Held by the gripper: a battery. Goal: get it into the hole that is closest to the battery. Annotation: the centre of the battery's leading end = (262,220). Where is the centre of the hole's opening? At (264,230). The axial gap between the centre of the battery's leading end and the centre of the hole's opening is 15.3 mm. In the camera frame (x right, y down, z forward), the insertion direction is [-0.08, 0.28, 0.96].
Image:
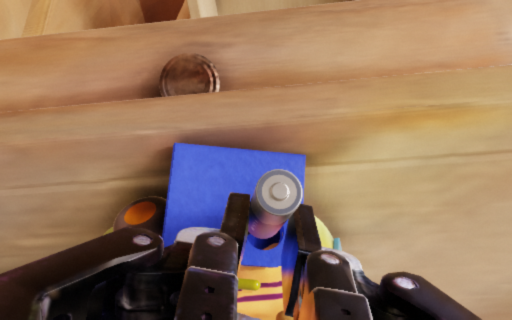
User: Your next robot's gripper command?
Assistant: Move the battery 2 mm to the right and 2 mm toward the bottom of the picture. Then guide it straight in.
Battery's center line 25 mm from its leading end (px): (270,207)
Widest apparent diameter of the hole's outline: 39 px
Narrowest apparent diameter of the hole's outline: 38 px
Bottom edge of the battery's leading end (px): (262,239)
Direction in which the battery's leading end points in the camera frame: [-0.08, 0.29, 0.95]
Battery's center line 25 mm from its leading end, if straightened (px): (269,208)
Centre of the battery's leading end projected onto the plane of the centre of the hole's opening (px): (259,226)
